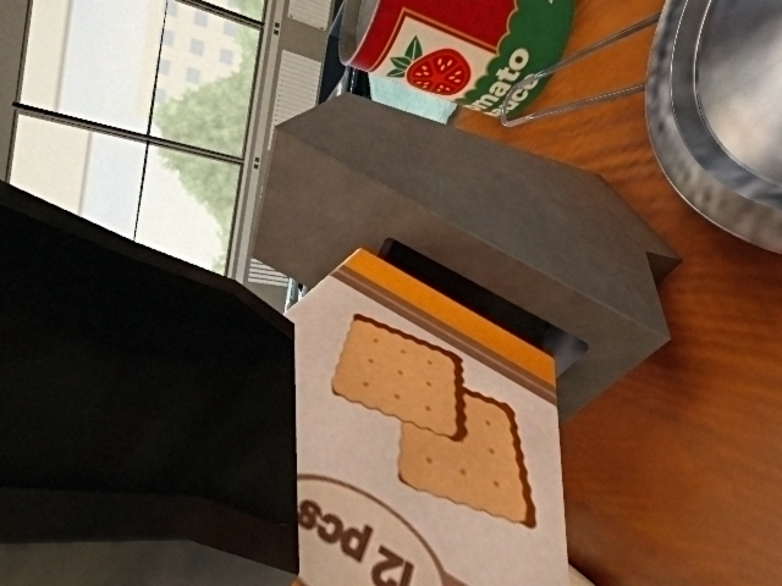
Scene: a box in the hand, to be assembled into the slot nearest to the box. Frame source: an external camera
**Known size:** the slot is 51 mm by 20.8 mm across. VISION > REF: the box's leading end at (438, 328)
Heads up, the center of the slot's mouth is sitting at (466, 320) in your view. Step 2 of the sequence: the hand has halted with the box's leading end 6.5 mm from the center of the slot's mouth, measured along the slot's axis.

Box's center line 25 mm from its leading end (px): (409, 397)
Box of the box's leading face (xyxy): [333, 244, 556, 407]
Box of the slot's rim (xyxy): [358, 235, 592, 395]
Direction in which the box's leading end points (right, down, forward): [0.30, -0.41, 0.86]
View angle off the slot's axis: 39°
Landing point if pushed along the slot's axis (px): (444, 311)
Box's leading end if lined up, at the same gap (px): (461, 338)
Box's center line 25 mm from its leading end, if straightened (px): (405, 415)

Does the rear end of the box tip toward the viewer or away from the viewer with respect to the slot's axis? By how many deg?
Toward, 10°

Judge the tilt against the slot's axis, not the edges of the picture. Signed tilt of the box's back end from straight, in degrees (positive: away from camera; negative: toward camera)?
-10°

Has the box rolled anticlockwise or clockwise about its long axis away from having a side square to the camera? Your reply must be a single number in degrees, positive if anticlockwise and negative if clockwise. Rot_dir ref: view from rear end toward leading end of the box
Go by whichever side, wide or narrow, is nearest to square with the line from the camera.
-9

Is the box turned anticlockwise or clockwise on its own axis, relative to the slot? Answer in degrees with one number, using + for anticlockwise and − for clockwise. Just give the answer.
0

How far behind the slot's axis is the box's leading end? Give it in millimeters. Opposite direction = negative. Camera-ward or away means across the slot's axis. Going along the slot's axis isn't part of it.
-0.5
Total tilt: 10°
